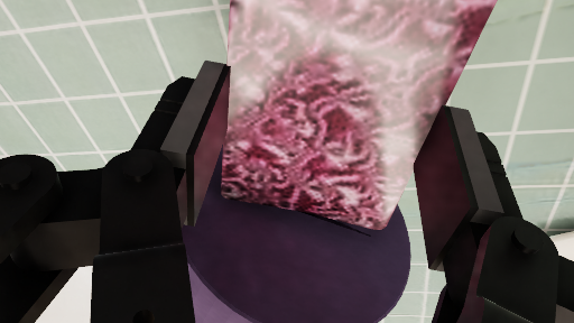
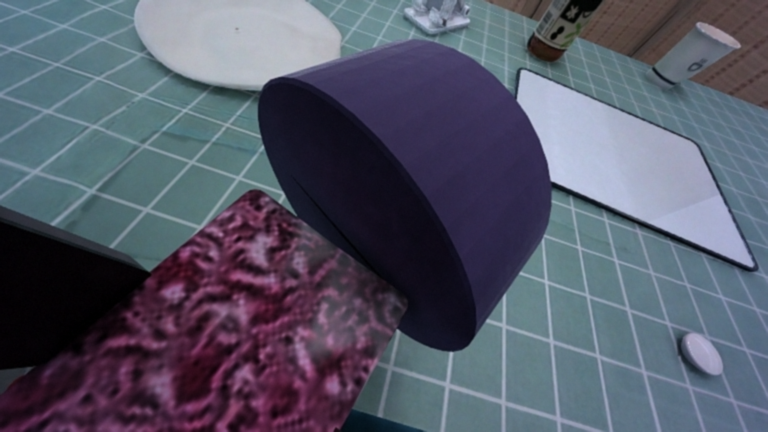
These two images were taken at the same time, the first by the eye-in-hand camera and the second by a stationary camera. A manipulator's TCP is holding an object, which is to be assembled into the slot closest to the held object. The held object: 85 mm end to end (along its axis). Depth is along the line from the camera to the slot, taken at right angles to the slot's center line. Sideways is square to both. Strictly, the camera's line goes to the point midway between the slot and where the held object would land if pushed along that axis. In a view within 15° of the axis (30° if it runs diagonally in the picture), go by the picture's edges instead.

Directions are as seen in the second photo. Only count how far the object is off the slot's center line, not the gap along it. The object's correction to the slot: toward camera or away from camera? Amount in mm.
Away from camera, 6.3 mm.

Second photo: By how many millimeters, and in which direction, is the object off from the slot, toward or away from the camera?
6.3 mm toward the camera

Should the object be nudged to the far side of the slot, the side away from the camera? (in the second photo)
Yes

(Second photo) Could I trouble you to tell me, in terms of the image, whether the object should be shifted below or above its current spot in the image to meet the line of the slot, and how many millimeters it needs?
Below, 1.1 mm

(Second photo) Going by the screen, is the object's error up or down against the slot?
The error is up on the screen.

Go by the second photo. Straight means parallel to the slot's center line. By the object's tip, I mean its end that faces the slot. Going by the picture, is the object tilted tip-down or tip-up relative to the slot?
tip-up

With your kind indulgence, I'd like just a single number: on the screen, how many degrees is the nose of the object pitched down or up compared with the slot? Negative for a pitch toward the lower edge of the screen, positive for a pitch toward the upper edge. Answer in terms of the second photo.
+13°

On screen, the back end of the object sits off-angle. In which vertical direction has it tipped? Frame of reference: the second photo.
Down

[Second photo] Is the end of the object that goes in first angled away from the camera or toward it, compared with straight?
away
